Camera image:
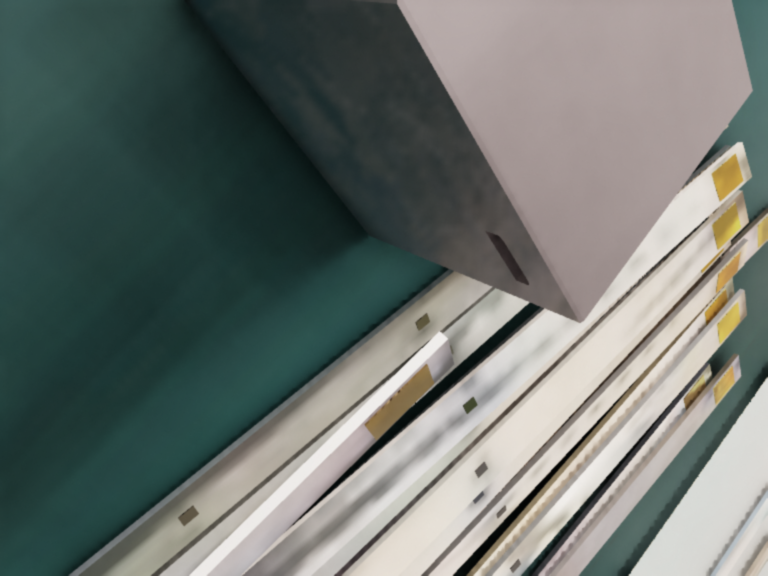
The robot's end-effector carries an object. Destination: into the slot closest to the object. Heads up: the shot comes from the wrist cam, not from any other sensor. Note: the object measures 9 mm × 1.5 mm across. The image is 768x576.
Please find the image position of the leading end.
(447,348)

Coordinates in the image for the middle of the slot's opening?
(508,259)

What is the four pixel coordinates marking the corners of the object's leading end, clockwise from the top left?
(439,331), (448,338), (454,364), (446,357)

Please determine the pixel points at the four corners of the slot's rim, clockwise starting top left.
(485,230), (500,236), (531,286), (516,280)

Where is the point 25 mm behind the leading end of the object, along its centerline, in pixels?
(287,505)

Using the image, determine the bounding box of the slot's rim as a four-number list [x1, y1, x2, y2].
[485, 230, 531, 286]

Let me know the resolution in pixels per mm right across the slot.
8.3

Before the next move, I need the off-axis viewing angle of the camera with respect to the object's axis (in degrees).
79.8 deg

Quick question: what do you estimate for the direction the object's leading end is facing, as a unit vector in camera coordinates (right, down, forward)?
[0.72, -0.68, 0.17]

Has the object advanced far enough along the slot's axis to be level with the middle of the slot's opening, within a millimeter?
no

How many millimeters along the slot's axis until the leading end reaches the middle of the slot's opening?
14 mm

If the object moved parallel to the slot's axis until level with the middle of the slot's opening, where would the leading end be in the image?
(517,258)

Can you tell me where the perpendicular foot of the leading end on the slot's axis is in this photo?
(440,347)

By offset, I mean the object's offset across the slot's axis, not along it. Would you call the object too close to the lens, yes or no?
Yes

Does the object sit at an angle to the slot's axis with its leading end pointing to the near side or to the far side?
near side

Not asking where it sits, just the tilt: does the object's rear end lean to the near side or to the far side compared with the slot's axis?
far side

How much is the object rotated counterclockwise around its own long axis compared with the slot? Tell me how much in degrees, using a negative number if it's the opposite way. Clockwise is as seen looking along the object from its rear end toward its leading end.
-25.6

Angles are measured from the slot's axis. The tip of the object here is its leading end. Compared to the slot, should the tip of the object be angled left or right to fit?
Left.

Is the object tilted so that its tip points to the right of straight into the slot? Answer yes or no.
yes
